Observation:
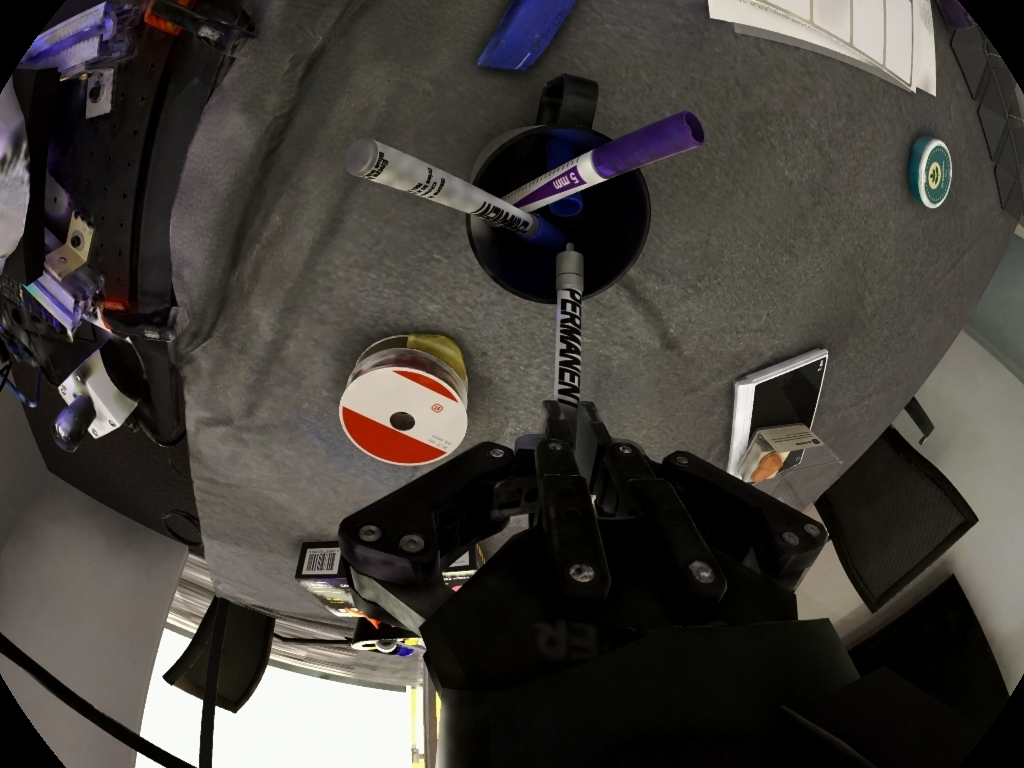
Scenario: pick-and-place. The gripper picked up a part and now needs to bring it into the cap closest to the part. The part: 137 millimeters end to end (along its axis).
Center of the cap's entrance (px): x=566, y=207
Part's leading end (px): x=570, y=243
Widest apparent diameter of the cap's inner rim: 28 px
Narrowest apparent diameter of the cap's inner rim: 16 px
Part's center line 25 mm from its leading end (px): x=569, y=289
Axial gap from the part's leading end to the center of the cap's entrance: 22.1 mm
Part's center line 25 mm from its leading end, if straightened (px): x=574, y=289
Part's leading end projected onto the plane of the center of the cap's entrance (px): x=566, y=207

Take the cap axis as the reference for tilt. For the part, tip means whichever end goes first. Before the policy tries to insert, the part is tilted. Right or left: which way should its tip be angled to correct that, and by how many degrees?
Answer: Left, 5 degrees

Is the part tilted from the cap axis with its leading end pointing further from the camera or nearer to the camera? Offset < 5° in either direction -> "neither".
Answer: neither
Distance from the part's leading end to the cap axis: 0.2 mm
